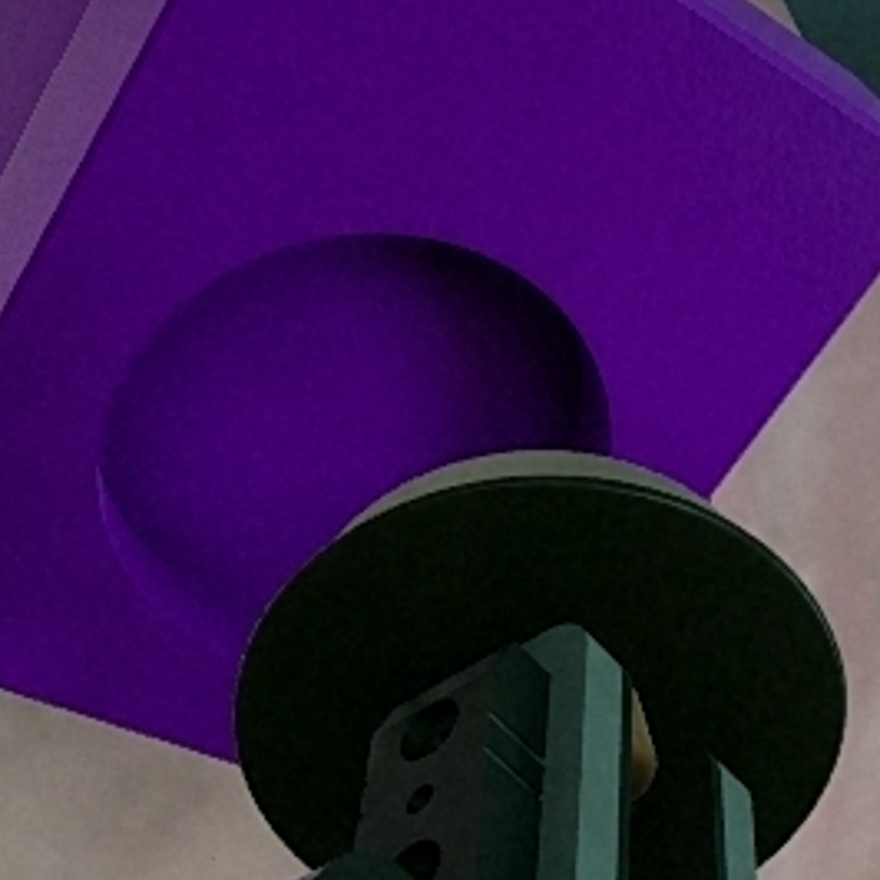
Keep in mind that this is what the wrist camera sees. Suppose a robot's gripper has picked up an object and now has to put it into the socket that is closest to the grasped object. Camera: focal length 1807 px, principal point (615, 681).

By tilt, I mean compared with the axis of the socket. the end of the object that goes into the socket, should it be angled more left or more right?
left
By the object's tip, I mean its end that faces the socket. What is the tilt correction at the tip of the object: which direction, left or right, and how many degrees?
Left, 12°
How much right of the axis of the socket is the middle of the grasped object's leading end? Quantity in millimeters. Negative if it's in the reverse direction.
11.6
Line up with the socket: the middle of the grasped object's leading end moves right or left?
Left
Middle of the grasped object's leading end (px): (539, 651)
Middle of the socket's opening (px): (364, 474)
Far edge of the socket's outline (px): (435, 659)
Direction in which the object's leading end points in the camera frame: [-0.07, -0.64, 0.77]
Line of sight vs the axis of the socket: 33°
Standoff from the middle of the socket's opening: 38.6 mm
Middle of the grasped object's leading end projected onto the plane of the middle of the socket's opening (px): (461, 458)
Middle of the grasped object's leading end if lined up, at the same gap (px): (427, 671)
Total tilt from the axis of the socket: 12°
